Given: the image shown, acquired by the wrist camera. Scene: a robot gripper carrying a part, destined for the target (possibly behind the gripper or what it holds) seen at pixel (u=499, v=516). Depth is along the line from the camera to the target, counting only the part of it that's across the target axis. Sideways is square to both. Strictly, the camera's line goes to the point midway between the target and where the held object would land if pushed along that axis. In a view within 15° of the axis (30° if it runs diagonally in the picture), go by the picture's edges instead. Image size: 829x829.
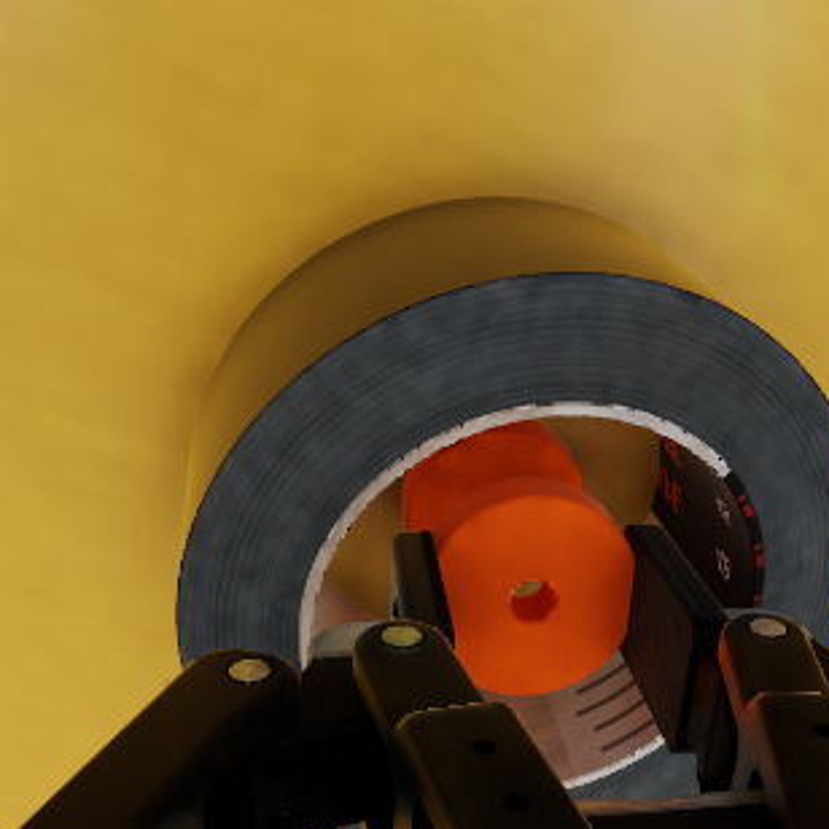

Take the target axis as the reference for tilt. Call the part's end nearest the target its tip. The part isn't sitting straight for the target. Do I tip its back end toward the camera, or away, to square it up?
Away
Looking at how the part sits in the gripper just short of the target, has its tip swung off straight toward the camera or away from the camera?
Its tip has swung 9° away from the camera.
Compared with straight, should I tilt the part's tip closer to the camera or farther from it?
Closer to the camera.
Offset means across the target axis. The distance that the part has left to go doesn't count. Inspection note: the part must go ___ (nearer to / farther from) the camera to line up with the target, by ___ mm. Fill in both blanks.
Farther from, 5.2 mm
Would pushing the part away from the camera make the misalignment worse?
No
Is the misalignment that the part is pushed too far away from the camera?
No
